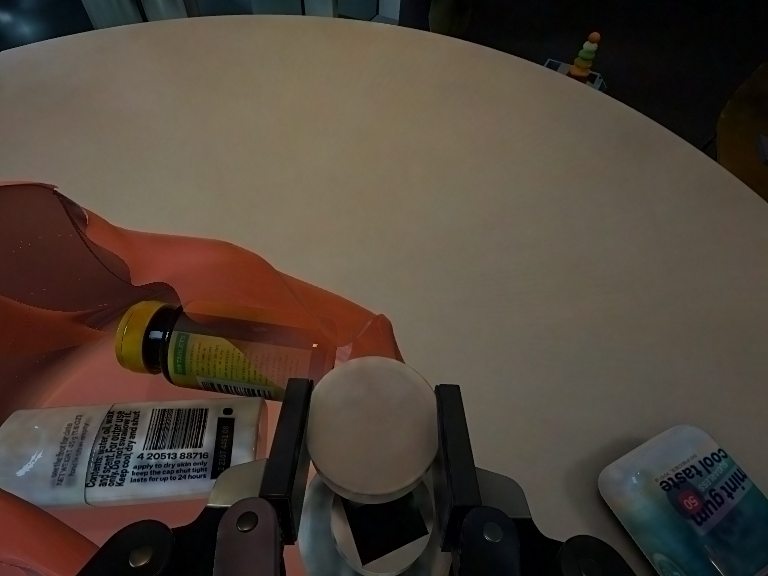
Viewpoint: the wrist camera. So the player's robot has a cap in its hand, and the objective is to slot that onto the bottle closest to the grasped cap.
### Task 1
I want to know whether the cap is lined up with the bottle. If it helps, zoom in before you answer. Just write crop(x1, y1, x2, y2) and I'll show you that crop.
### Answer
crop(190, 236, 530, 576)
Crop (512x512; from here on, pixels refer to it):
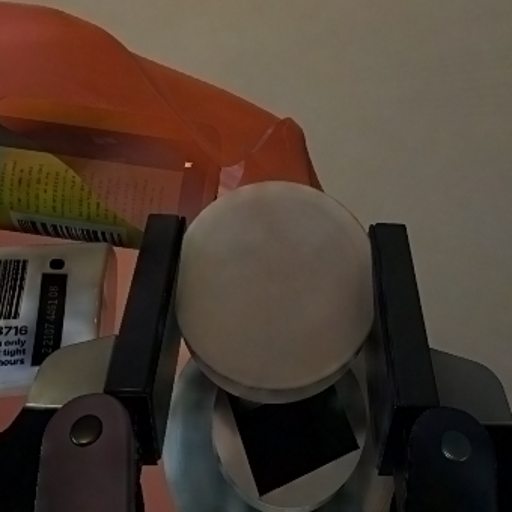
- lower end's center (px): (275, 295)
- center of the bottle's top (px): (289, 414)
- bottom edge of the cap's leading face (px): (273, 403)
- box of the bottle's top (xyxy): [213, 334, 366, 507]
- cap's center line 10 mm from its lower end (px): (276, 279)
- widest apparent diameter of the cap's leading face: 197 px
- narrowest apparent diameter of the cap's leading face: 193 px
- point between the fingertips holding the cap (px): (276, 248)
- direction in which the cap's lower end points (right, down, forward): [-0.04, 0.59, 0.81]
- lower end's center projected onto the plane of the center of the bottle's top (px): (273, 312)
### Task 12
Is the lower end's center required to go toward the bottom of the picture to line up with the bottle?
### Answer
yes
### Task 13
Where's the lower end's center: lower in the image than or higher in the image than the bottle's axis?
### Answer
higher
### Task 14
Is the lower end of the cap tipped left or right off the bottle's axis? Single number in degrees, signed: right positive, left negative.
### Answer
0
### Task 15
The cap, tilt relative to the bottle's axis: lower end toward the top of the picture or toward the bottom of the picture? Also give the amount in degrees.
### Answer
1° down
